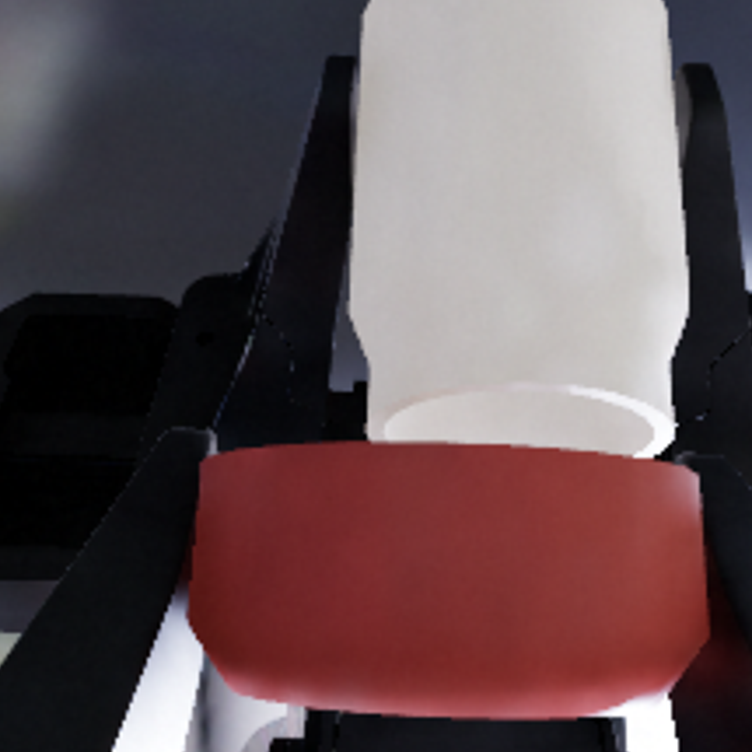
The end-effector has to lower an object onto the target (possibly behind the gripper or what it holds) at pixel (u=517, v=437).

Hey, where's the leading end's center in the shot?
(445, 476)

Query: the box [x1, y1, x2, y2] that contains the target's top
[368, 384, 674, 478]

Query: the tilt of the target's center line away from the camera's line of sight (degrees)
72.5°

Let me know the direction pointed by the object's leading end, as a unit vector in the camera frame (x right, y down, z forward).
[0.03, -0.94, 0.33]

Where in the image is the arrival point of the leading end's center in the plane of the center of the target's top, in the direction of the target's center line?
(448, 358)

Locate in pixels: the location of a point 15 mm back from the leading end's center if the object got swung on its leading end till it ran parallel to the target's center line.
(441, 664)

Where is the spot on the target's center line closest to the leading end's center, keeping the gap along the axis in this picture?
(518, 537)

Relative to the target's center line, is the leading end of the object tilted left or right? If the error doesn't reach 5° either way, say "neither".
neither

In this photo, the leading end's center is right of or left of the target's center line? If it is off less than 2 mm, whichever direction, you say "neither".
left

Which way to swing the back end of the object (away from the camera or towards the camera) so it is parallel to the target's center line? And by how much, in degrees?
towards, 9.1°

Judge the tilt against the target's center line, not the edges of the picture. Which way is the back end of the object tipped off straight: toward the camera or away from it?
The back end is tipped away from the camera.

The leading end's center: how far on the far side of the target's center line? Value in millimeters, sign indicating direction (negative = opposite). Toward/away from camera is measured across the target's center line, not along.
-23

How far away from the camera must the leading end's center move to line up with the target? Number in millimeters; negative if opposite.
+23
